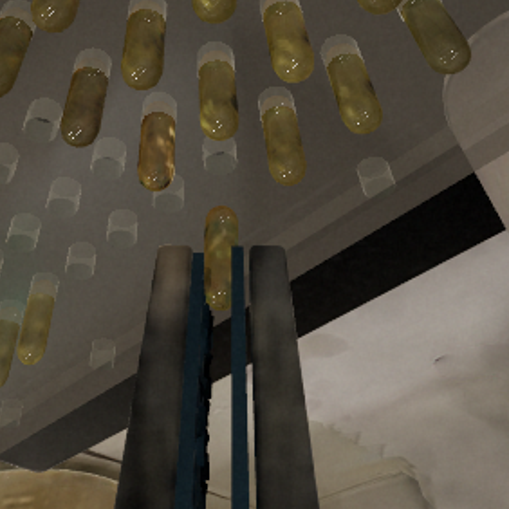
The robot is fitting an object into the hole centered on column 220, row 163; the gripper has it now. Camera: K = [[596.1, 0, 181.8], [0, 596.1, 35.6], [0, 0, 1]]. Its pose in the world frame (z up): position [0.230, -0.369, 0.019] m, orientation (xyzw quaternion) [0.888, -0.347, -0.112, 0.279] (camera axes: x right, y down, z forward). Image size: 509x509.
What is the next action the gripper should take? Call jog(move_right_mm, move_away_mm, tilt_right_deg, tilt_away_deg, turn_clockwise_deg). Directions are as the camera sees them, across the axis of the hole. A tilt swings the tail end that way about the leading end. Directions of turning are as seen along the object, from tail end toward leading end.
jog(0.2, -5.4, 3, -1, 0)

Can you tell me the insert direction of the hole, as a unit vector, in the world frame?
[0.00, 0.00, -1.00]

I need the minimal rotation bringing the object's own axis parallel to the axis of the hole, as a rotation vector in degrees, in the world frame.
[1, 3, 0]

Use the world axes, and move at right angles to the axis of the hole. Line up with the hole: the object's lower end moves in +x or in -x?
+x

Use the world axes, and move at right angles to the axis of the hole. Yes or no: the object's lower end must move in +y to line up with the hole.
Yes

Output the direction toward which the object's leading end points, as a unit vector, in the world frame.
[0.06, -0.02, -1.00]
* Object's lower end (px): (221, 208)
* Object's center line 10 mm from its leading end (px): (221, 256)
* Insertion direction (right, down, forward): [0.00, -0.57, 0.82]
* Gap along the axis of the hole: 6.2 mm
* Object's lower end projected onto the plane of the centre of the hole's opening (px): (220, 183)
